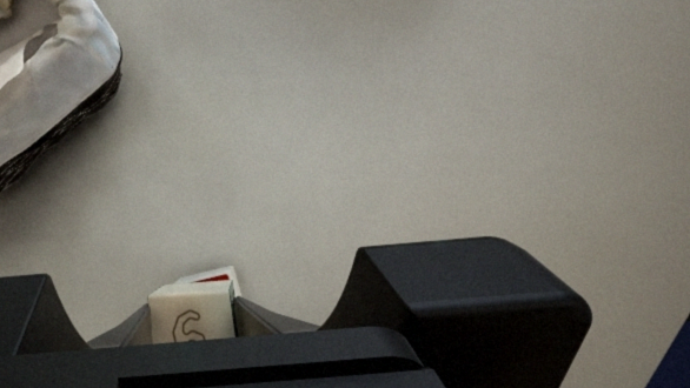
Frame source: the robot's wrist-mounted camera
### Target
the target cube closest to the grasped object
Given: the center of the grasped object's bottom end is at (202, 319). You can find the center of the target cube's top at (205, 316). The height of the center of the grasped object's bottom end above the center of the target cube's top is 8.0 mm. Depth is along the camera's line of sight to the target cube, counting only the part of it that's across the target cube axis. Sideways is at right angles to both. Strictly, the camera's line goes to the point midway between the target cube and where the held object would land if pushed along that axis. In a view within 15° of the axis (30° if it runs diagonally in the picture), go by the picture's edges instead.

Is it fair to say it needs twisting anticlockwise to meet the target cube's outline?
Yes
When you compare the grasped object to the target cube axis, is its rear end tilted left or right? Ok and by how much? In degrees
right, 0.8°
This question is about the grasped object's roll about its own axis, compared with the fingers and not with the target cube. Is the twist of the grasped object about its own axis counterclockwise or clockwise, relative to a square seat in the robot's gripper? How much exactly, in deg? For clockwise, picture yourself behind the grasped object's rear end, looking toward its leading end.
counterclockwise, 0.9°
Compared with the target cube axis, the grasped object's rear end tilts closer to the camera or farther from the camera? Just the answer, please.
closer
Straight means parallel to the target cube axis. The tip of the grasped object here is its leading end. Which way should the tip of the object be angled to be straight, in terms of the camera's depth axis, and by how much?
Toward the camera, 2.5°
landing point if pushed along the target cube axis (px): (205, 315)
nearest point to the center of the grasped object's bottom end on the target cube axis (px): (202, 321)
